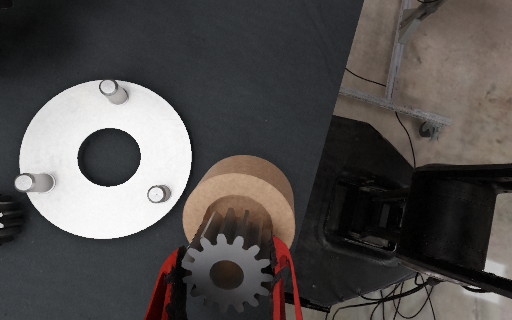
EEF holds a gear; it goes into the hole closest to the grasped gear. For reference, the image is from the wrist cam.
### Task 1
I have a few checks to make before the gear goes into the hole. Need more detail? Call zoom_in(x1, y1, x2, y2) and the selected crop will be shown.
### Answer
zoom_in(170, 140, 340, 310)
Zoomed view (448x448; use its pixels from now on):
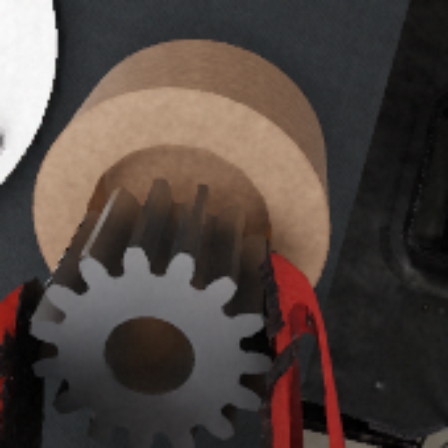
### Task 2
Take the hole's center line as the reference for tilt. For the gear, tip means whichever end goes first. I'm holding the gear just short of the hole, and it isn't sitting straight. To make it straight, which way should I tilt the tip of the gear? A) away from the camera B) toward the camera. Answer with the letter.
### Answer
B
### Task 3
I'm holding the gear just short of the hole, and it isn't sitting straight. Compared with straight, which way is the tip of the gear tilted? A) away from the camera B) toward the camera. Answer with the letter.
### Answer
A
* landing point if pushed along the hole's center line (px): (188, 214)
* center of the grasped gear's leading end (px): (171, 272)
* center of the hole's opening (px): (178, 228)
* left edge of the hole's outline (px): (88, 202)
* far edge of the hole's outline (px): (156, 303)
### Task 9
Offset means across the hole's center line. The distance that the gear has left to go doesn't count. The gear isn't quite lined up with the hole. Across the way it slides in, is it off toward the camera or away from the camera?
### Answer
toward
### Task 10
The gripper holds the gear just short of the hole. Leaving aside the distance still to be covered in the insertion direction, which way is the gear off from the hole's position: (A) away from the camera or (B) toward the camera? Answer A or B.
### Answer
B
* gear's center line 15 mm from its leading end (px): (159, 317)
